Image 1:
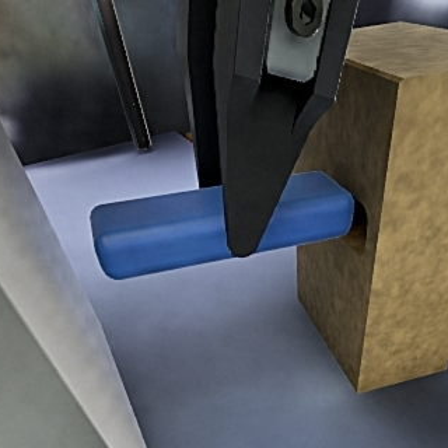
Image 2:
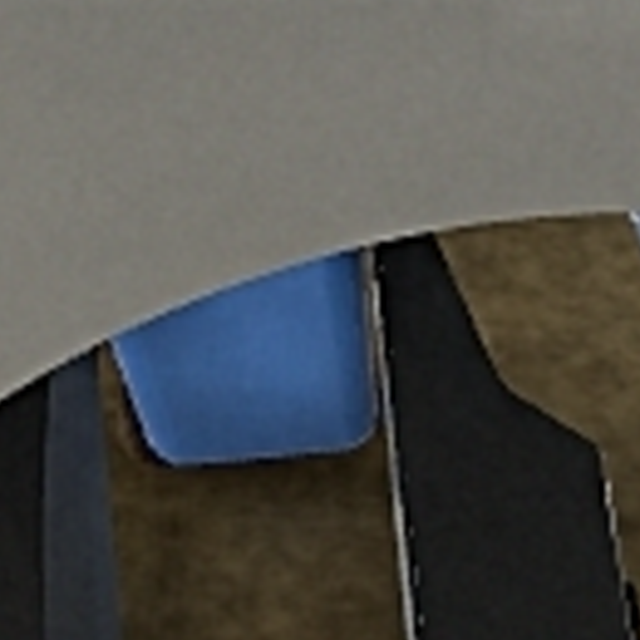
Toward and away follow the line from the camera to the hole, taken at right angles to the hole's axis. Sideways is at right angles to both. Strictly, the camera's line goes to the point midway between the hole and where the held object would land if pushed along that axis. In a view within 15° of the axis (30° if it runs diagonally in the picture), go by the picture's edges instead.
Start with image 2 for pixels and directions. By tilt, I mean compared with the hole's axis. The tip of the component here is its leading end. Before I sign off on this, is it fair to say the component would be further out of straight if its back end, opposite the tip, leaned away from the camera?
No
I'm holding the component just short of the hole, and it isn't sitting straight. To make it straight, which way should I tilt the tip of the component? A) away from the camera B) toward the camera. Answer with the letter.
B
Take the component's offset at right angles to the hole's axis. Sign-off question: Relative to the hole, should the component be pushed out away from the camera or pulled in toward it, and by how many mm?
Out away from the camera, 4.0 mm
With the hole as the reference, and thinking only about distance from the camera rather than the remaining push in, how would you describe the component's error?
Closer to the camera than the target
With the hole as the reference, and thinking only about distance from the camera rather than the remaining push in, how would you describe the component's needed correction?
Further from the camera
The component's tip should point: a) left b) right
a
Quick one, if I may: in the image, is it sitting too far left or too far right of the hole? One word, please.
right
